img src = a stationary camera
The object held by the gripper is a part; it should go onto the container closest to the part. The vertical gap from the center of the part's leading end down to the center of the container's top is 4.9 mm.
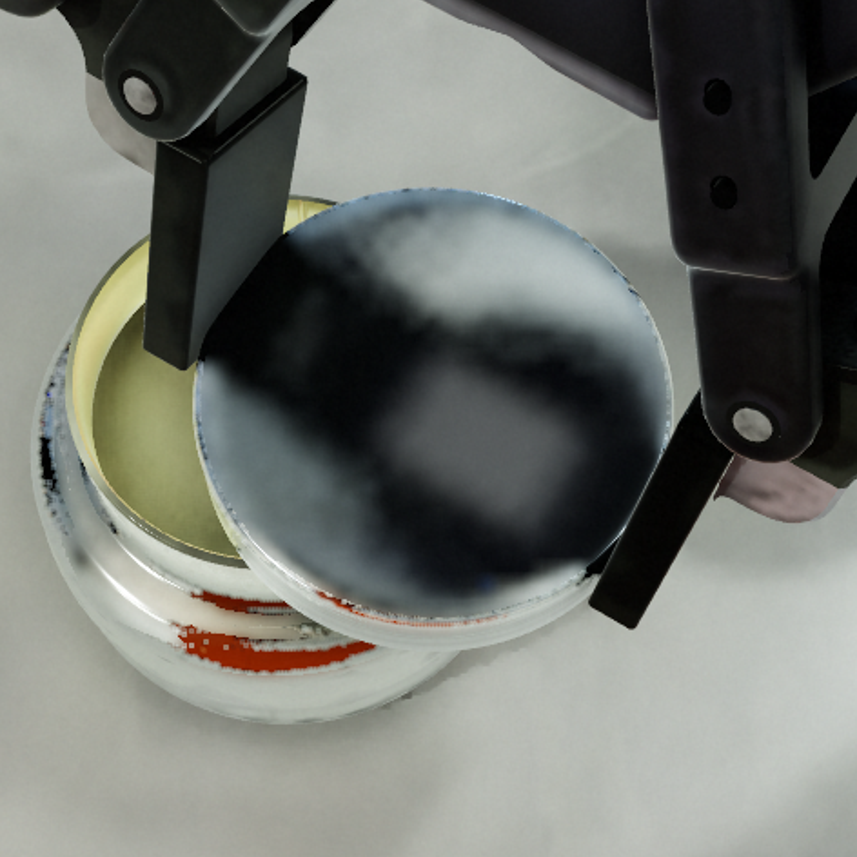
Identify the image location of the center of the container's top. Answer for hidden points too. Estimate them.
(276, 370)
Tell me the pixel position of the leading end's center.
(434, 428)
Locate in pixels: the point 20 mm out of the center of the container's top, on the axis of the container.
(265, 307)
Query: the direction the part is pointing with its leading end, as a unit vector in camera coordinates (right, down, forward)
[-0.10, 0.38, 0.92]
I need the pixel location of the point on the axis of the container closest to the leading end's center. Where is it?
(273, 356)
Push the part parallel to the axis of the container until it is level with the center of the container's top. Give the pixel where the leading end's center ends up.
(433, 441)
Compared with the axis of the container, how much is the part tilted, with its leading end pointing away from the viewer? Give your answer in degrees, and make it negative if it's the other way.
-1
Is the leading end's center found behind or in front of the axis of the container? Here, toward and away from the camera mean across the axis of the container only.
In front
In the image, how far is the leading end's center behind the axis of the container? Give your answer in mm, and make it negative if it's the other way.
-12.0
